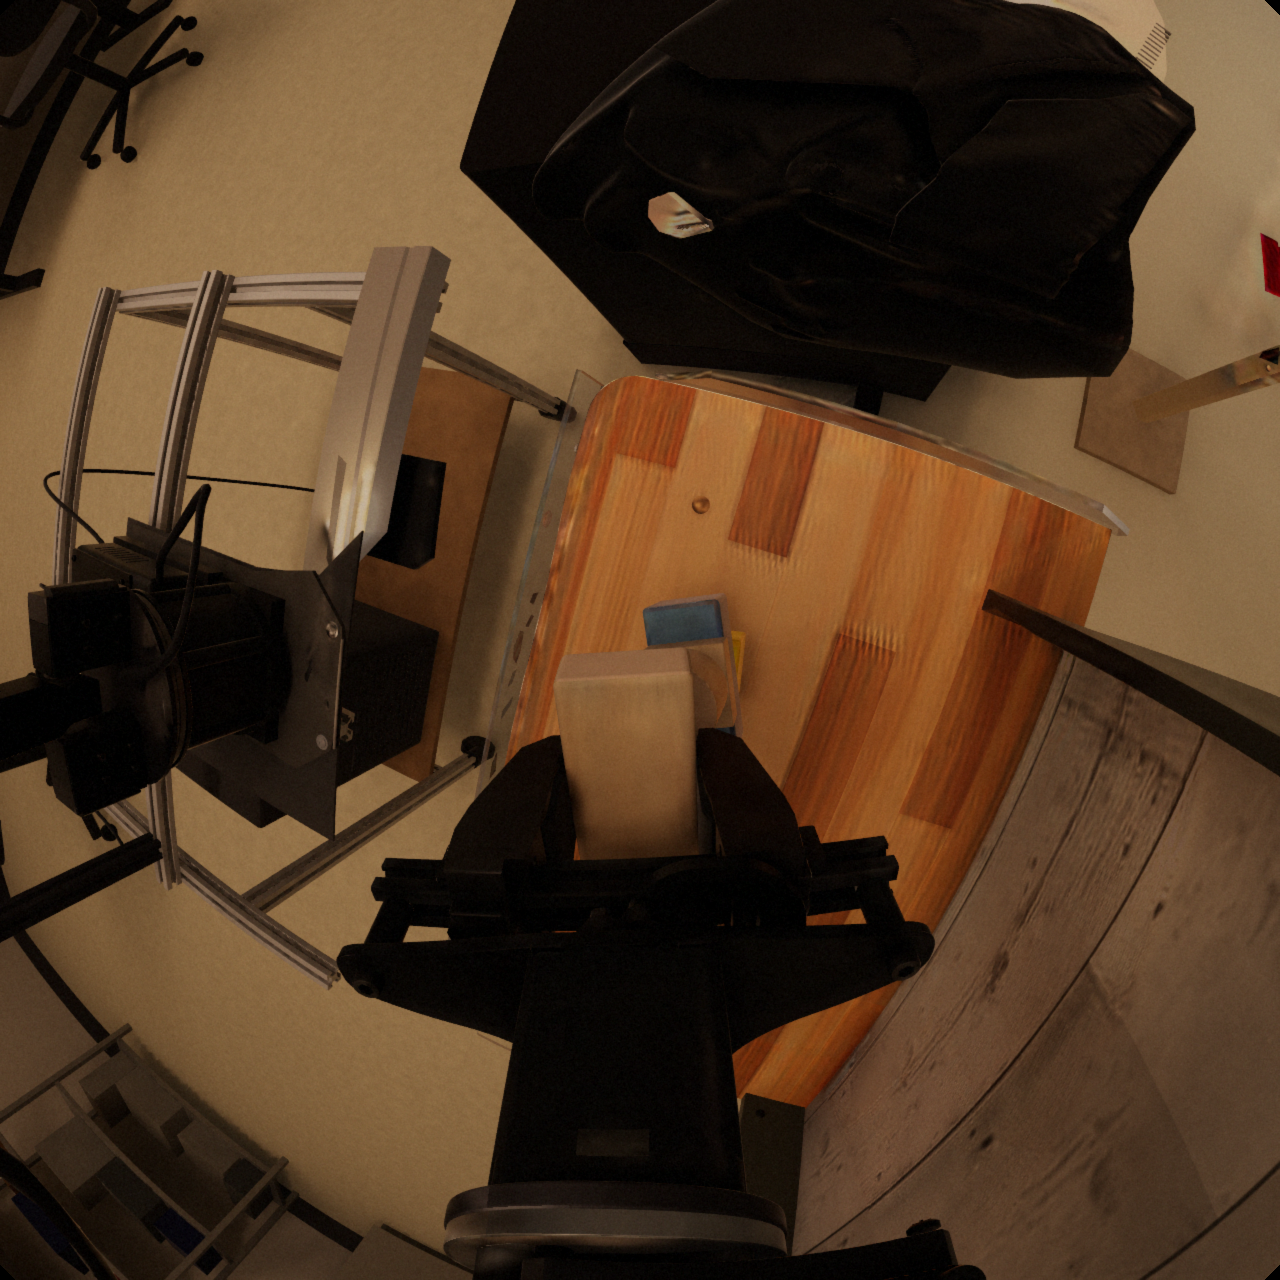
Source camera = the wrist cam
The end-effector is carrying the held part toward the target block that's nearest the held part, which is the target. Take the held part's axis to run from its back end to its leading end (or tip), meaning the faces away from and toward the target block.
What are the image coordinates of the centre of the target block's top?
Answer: (669, 711)
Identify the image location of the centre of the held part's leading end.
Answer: (634, 763)
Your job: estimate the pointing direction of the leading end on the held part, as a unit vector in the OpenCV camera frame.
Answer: [0.00, -0.37, 0.93]
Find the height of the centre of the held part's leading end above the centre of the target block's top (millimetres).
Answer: 40
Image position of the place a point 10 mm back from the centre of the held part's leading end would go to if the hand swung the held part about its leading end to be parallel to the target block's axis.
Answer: (623, 778)
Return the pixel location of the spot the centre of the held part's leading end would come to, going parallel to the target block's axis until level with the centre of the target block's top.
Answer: (667, 719)
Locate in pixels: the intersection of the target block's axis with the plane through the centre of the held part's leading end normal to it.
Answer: (637, 754)
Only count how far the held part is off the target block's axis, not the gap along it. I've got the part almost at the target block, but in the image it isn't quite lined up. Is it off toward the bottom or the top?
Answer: bottom
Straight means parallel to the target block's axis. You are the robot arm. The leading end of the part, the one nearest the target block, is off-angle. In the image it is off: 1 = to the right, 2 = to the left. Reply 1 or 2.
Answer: 2
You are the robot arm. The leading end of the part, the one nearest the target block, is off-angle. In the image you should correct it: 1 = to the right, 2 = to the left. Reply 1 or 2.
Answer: 1
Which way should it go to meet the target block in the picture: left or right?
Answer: Right
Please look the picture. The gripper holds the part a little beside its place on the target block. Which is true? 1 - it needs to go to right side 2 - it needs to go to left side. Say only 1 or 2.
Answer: 1
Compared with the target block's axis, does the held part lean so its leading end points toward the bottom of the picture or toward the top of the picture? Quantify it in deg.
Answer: 12.6° up
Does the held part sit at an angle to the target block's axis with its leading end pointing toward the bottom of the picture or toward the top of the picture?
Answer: Up
